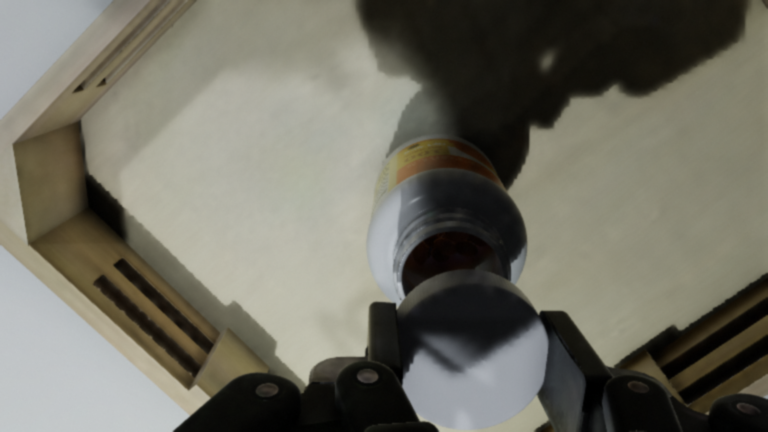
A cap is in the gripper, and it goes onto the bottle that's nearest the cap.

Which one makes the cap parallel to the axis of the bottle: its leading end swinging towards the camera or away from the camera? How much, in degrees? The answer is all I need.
3° towards
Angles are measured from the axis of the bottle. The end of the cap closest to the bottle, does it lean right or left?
It leans left.
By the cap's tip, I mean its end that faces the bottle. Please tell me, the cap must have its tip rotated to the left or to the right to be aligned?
To the right.
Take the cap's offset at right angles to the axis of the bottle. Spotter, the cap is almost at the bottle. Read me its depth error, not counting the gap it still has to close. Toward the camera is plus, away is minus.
-4 mm
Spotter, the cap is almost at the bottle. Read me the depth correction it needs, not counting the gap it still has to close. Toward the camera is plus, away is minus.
+4 mm
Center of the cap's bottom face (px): (464, 340)
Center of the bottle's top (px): (452, 279)
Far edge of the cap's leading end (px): (477, 406)
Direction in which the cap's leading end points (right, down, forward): [-0.02, -0.25, 0.97]
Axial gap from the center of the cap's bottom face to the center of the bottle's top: 31 mm
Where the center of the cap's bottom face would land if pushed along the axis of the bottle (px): (454, 291)
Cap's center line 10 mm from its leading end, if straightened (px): (468, 360)
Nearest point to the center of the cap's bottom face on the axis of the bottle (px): (461, 326)
